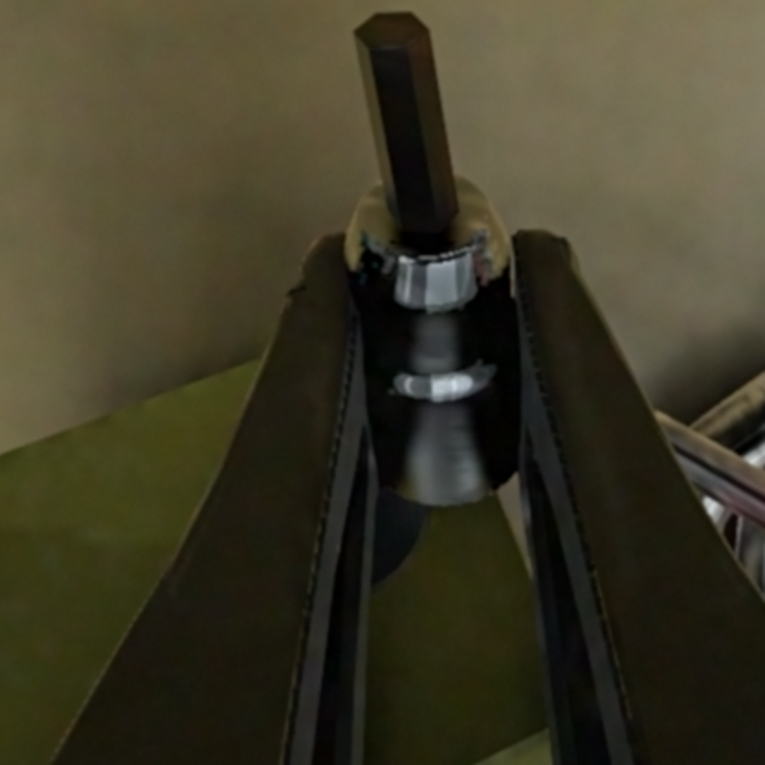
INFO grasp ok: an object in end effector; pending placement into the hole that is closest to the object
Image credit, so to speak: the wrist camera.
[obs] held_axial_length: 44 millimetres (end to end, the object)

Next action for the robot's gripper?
Move the object 10.8 mm left and 7.4 mm away from the camera. Then push it straight in.
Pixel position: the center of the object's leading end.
(441, 428)
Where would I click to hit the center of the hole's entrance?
(342, 505)
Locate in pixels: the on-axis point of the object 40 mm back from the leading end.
(400, 67)
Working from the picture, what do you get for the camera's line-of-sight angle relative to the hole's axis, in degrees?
33°
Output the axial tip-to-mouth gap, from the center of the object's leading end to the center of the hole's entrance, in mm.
17.8 mm
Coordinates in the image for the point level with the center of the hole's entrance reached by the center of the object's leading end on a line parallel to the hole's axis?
(459, 557)
